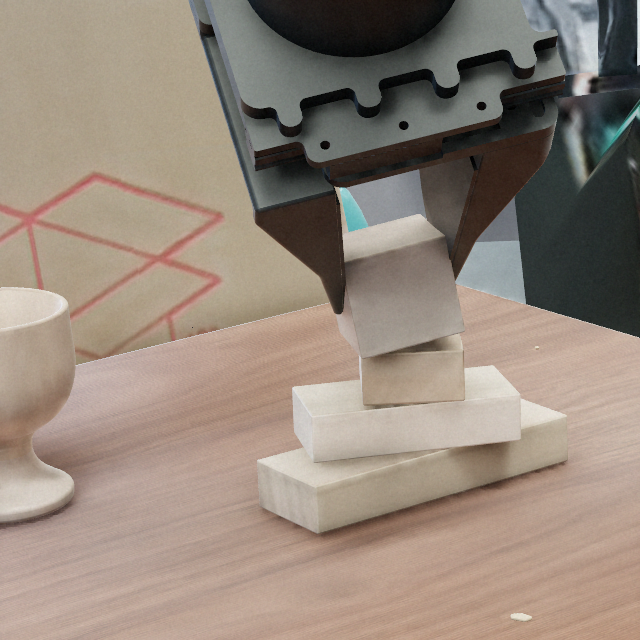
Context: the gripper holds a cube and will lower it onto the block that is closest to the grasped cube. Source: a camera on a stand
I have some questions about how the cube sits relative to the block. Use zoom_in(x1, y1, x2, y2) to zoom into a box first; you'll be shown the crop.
zoom_in(290, 190, 500, 400)
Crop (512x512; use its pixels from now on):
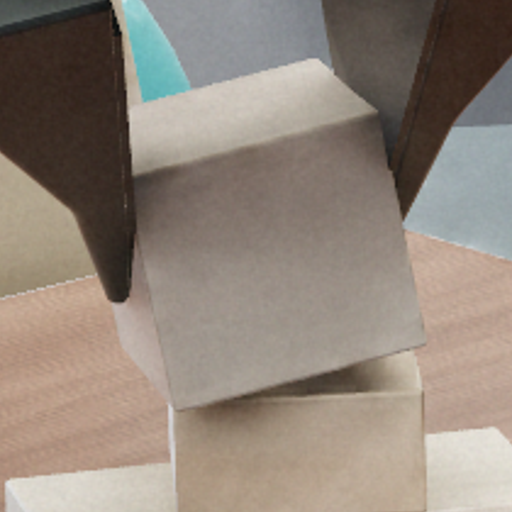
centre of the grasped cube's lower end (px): (272, 348)
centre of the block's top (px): (291, 358)
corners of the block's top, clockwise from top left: (163, 329), (407, 317), (425, 389), (171, 402)
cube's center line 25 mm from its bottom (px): (229, 142)
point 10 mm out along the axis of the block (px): (288, 275)
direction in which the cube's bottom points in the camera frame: [0.20, 0.93, 0.30]
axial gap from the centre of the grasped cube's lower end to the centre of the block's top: 2.7 mm
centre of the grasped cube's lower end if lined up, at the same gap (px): (291, 336)
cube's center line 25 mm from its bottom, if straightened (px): (264, 137)
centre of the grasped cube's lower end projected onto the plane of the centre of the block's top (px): (273, 370)
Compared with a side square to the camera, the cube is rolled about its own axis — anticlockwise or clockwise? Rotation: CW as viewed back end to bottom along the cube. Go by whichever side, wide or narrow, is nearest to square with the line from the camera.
anticlockwise
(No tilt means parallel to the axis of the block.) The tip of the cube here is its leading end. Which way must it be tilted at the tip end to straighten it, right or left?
left
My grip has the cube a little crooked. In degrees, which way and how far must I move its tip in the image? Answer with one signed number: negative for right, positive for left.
9°
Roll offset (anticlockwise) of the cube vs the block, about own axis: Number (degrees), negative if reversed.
11
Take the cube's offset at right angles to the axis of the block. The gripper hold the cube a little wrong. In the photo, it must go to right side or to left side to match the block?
Right side
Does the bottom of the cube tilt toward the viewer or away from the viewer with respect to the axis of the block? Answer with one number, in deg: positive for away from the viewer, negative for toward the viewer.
2
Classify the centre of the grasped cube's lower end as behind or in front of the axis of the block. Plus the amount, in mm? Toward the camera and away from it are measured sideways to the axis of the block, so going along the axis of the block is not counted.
in front, 4.4 mm
